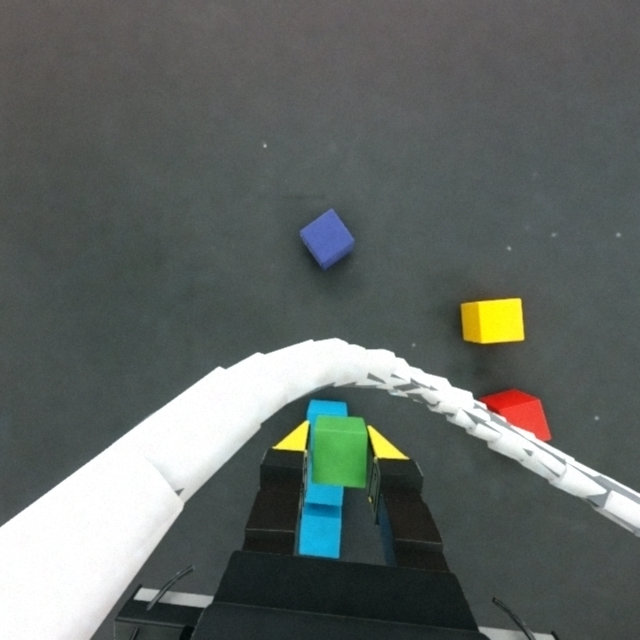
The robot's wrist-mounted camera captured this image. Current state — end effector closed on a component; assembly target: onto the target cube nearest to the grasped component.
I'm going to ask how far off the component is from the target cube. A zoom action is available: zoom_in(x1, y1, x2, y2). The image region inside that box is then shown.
zoom_in(270, 390, 380, 500)
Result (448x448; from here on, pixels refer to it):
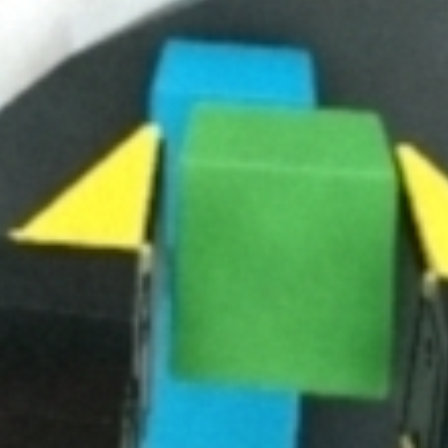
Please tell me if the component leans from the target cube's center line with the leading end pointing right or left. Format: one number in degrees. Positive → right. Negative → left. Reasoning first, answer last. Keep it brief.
Leading end at [281, 201]
20 mm back along its center line: [281, 250]
If it were straight, that would be at [282, 259]
The difference has a component of 0.5 px left
At about 6.99 px/mm, that's 0.5 / 6.99 = 0.1 mm
Its back end leans asin(0.1 / 20) = 0° that way
Answer: 0
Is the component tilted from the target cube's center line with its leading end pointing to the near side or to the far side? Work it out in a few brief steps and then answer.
If it were straight, the component would be seen about 23° from end-on
It's seen about 19° from end-on
Its back end leans 23 - 19 = 4° to the near side, so its leading end points to the far side
Answer: far side
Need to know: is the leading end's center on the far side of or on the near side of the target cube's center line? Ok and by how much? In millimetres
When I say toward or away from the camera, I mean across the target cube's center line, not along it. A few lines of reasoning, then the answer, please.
Leading end at [281, 201], target cube at [228, 173]
Gap along the axis ≈ 26.8 mm
Pushed straight on, it lands at [279, 139]
Its miss has a component of 37.0 px to the near side
Scale that way ≈ 5.42 px/mm
Offset = 37.0 / 5.42 = 6.8 mm
Answer: 6.8 mm to the near side
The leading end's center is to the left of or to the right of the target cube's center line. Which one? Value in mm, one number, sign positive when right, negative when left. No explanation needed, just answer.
+9.2
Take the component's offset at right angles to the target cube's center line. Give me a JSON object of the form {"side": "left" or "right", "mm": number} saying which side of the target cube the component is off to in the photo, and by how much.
{"side": "right", "mm": 9.2}
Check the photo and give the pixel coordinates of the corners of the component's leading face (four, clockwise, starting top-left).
[192, 100], [378, 112], [371, 303], [183, 289]
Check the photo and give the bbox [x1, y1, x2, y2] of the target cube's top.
[142, 85, 315, 261]
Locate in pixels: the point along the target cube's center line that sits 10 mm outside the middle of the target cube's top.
[226, 195]
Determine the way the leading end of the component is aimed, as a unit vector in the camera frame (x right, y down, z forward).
[0.06, 0.06, 1.00]
